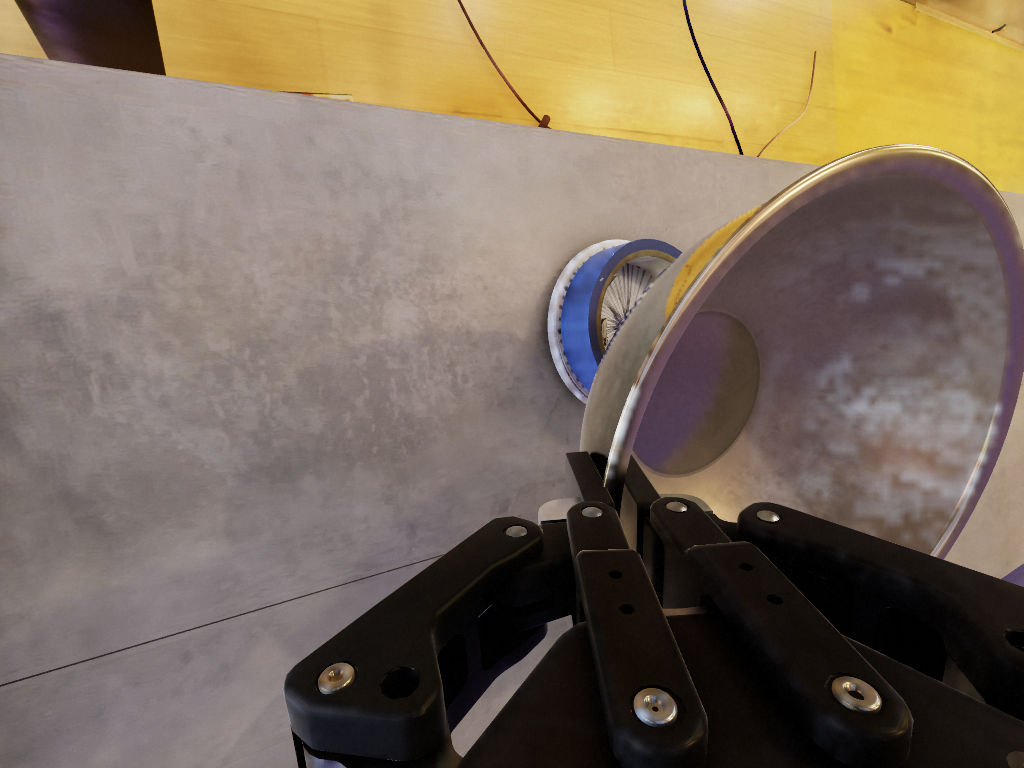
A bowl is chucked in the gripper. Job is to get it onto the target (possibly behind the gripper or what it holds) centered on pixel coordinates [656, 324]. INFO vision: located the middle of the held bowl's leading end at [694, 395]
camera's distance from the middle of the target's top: 30.5 cm
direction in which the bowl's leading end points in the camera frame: [-0.40, -0.28, 0.87]
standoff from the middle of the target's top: 45.0 mm
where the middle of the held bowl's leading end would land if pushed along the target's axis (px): [628, 390]
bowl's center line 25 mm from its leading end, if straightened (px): [740, 398]
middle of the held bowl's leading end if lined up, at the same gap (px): [724, 318]

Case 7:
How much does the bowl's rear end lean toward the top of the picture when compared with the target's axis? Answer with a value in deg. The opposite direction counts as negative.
-14

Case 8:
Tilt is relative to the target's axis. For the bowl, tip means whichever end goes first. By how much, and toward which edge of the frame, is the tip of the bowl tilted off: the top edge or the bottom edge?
14° toward the top edge

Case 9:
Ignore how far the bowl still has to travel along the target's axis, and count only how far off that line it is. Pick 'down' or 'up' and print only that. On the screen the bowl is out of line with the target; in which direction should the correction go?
up

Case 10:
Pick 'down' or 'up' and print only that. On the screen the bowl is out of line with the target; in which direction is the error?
down

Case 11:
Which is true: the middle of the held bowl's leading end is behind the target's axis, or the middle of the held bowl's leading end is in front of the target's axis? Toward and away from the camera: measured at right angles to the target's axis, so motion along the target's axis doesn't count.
in front

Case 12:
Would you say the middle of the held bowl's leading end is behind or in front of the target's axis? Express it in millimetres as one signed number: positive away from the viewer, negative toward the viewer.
-20.3

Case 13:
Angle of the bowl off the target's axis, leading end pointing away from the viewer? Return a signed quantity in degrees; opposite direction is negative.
+5

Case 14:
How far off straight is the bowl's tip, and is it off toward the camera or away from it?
5°, away from the camera
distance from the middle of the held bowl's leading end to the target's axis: 41.7 mm
